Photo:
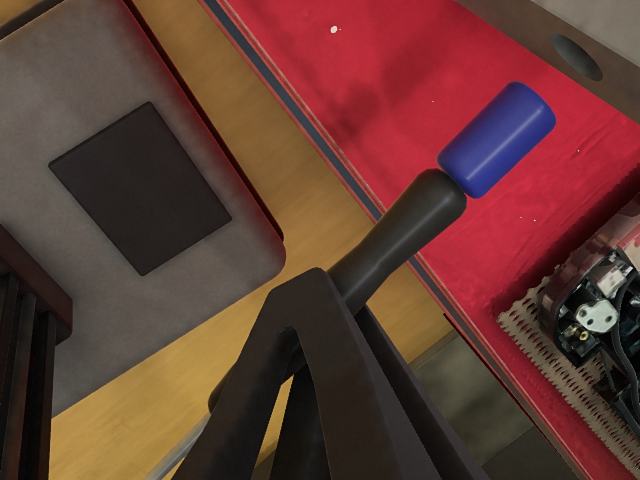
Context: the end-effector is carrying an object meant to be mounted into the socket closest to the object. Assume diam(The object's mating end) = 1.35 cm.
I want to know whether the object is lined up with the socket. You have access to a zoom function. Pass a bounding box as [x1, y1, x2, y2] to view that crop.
[370, 0, 640, 270]
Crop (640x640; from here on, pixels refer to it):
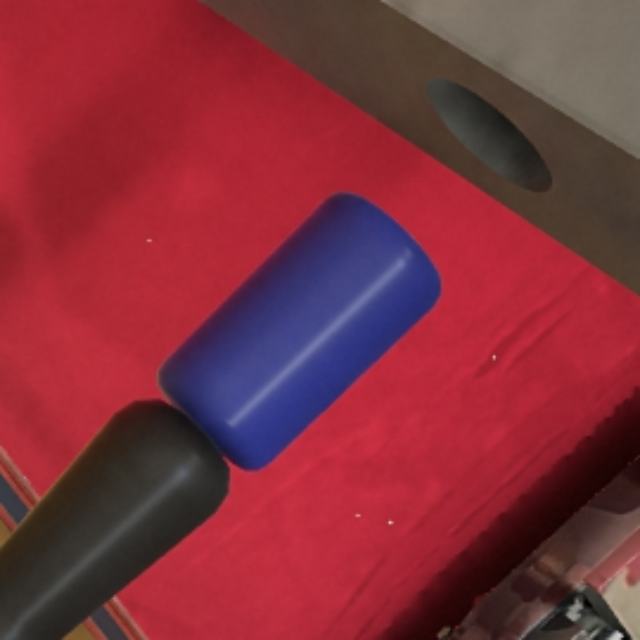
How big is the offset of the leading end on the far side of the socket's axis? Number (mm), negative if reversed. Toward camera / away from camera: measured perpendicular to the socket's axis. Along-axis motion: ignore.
-3.8
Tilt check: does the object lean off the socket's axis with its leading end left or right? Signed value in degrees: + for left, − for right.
-0.9
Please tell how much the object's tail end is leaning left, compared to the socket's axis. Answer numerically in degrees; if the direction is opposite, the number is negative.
0.9
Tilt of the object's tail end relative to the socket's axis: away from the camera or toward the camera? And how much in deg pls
Toward, 0.3 deg
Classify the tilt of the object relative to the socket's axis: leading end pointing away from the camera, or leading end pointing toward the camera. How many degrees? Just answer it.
Away, 0.3 deg
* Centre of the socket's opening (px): (488, 136)
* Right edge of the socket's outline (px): (549, 190)
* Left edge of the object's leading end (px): (339, 184)
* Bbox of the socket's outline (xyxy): [427, 78, 552, 192]
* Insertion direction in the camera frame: [0.68, -0.72, -0.14]
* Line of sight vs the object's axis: 77.6 deg
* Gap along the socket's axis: 12.6 mm
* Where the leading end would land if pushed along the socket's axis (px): (499, 128)
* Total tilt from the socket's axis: 1.0 deg
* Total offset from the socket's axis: 3.8 mm
